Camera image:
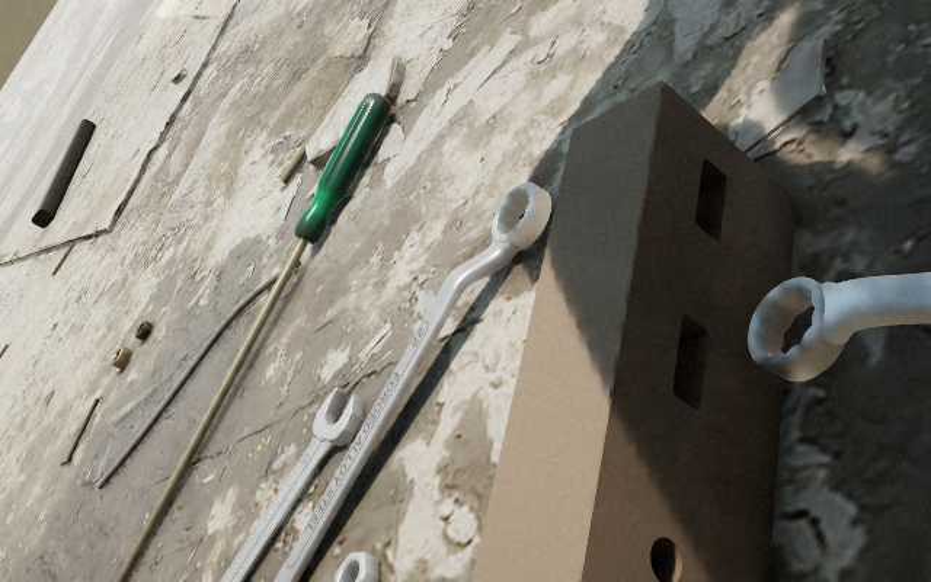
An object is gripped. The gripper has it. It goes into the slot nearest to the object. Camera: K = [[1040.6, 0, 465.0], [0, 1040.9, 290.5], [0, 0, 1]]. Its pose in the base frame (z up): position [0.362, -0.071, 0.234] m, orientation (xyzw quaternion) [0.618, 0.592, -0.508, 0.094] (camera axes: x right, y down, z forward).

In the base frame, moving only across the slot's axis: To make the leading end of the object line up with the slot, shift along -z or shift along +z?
+z

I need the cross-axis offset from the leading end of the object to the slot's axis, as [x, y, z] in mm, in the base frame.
[0.5, 0.0, 2.5]

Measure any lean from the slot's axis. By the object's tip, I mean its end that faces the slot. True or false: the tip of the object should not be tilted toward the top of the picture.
False

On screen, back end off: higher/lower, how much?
Higher, 7°

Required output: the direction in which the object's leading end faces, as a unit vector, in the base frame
[0.06, -0.99, -0.11]

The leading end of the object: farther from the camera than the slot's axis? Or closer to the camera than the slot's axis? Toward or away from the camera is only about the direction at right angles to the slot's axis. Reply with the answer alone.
farther

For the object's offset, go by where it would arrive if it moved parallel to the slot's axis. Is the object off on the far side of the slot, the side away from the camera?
Yes

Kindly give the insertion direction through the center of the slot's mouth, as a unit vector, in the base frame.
[0.00, -1.00, 0.00]

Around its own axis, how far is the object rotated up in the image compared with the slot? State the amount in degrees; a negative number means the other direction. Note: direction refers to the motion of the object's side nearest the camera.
-2

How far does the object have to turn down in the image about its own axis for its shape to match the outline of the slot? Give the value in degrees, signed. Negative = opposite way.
-2

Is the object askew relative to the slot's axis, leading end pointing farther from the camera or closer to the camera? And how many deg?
3° farther

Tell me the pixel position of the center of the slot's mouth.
(691, 361)

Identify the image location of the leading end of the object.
(759, 346)

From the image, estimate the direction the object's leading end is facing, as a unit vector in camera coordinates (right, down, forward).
[-0.56, 0.38, 0.73]

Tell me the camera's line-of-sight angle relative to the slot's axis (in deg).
54

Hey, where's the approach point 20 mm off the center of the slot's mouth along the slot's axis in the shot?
(750, 344)

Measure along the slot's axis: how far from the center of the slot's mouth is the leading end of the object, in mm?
20.9 mm

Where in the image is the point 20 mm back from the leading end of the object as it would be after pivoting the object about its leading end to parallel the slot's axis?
(825, 327)

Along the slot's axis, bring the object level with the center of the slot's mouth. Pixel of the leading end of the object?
(697, 364)
